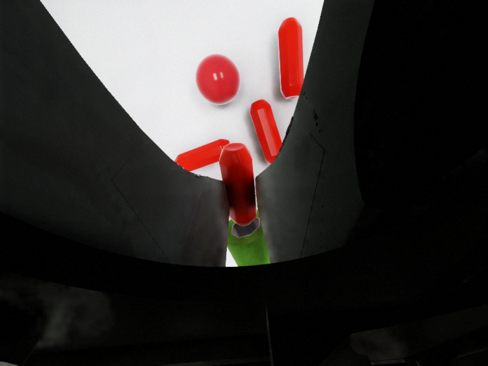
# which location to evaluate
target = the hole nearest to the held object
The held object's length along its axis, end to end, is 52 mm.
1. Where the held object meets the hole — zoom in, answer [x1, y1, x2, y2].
[140, 100, 280, 240]
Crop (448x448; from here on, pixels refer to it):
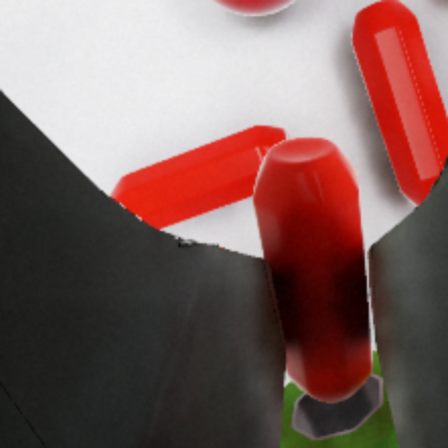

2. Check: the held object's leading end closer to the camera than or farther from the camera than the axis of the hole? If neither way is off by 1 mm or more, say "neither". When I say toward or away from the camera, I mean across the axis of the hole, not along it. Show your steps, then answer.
Leading end at [332, 382], hole at [337, 402]
Gap along the axis ≈ 2.2 mm
Pushed straight in, it lands at [336, 391]
Its miss has a component of 10.1 px farther from the camera
Scale that way ≈ 2.89 px/mm
Offset = 10.1 / 2.89 = 3.5 mm
Answer: Farther

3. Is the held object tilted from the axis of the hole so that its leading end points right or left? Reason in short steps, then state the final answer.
Leading end at [332, 382]
50 mm back along its center line: [303, 161]
If it were straight, that would be at [230, 162]
The difference has a component of 62.9 px right
At about 6.03 px/mm, that's 62.9 / 6.03 = 10.4 mm
Its tail end leans asin(10.4 / 50) = 12° that way, so its leading end points left
Answer: Left

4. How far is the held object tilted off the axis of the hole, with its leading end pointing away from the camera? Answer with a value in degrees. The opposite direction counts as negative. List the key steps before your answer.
If it were straight, the held object would be seen about 56° from end-on
It's seen about 44° from end-on
Its tail end leans 56 - 44 = 12° closer to the camera, so its leading end points farther from the camera
Answer: 12

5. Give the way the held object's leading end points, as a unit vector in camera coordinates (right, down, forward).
[0.10, 0.82, 0.57]

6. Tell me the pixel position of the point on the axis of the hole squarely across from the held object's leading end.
[333, 393]
